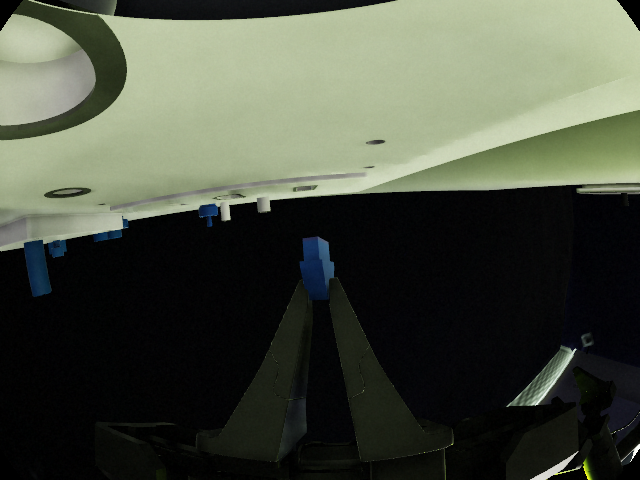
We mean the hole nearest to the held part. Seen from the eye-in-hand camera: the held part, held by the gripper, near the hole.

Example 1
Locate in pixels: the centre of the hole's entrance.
(304, 188)
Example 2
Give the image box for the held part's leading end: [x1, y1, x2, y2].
[302, 236, 328, 243]
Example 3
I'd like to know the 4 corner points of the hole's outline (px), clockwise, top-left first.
(297, 187), (314, 185), (311, 190), (296, 191)
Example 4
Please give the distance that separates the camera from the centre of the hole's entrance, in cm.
12.8 cm
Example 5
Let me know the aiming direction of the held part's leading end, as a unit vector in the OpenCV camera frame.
[-0.08, -0.98, 0.16]
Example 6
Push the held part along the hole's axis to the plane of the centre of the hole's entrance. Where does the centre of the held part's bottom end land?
(310, 185)
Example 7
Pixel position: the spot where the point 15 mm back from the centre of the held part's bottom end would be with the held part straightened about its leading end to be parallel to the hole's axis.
(319, 273)
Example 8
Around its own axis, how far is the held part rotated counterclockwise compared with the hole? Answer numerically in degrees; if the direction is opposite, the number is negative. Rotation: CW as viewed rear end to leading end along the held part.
21
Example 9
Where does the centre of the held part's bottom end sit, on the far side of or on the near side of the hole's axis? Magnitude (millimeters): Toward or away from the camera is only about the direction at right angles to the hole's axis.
Hard to tell from this view: probably between 24.0 mm to the near side and 3.0 mm to the near side. A closer look or another angle would help.
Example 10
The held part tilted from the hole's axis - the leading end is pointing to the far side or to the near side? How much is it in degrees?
Far side, 15°
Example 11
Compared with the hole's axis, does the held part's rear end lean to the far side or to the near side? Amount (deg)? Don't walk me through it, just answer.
Near side, 15°
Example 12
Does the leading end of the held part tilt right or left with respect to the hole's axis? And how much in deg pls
Right, 1°
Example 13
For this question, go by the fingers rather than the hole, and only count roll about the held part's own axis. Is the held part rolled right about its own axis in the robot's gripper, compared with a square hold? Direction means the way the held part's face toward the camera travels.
No
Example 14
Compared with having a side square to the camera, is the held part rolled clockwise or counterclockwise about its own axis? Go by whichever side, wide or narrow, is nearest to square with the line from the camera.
Counterclockwise
